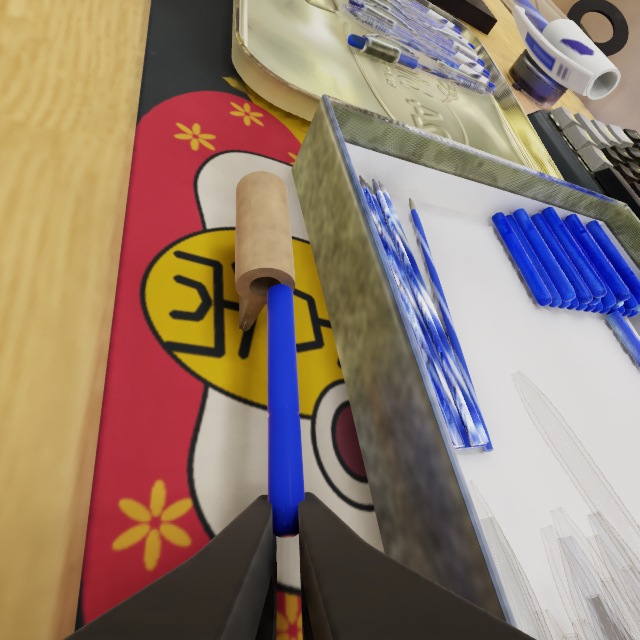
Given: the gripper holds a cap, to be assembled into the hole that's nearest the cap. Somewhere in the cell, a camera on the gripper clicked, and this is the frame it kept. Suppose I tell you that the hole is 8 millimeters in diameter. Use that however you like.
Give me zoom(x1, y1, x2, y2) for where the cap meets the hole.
zoom(190, 260, 370, 440)
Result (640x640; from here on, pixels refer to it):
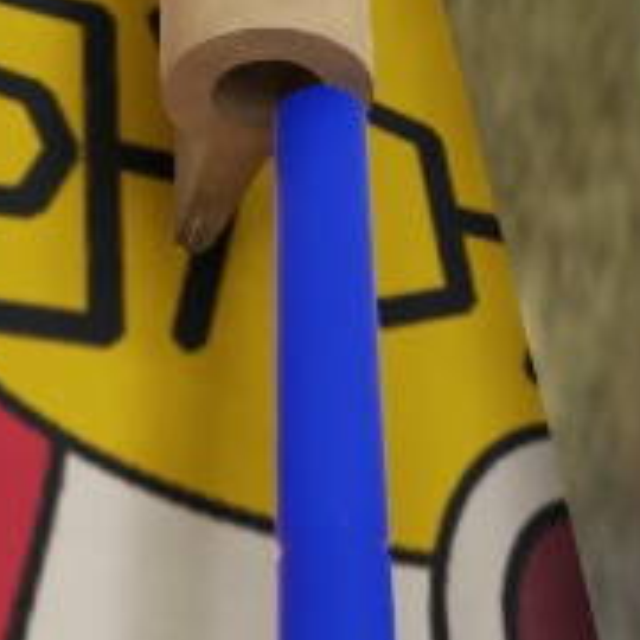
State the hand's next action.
Swing the cap's rear end 5° further from the camera, pivoting on its leading end. Shift the cap 0.35 cm to the left and 0.18 cm nearer to the camera. Then slide it straight in.
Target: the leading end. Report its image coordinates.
(320, 114)
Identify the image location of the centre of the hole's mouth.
(269, 95)
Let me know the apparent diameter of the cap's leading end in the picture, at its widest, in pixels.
92 px
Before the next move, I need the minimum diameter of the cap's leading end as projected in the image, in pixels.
62 px
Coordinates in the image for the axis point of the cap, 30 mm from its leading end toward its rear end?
(331, 493)
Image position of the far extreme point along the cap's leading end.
(320, 145)
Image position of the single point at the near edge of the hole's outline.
(266, 59)
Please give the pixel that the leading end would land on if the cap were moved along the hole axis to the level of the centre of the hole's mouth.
(319, 109)
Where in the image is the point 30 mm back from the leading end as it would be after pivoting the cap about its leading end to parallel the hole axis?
(344, 512)
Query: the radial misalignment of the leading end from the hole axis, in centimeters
0.39 cm
